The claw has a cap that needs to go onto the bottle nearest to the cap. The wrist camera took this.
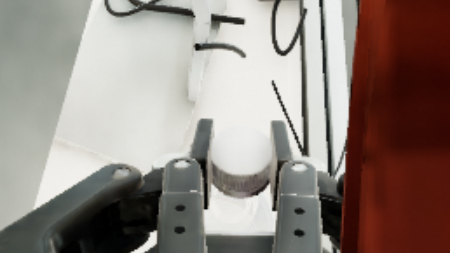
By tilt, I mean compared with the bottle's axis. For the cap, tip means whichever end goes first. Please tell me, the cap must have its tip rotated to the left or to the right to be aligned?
To the left.
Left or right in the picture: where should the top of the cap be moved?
Right
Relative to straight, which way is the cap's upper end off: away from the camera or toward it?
Its upper end is off away from the camera.
